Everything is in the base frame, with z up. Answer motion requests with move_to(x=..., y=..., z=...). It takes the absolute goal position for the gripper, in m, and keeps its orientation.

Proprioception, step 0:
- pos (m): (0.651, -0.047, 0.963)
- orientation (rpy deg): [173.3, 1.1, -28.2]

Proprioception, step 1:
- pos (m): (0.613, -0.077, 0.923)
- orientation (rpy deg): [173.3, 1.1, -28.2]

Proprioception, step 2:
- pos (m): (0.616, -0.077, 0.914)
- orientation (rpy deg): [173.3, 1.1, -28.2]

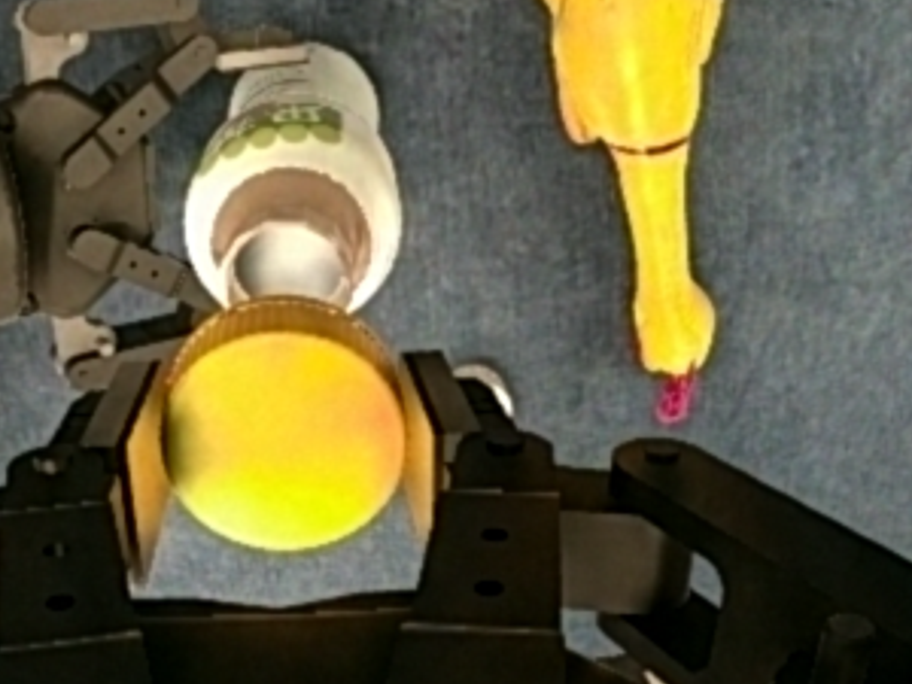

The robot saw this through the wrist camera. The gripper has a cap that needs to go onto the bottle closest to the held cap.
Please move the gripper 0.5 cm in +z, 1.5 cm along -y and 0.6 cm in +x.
move_to(x=0.622, y=-0.092, z=0.919)
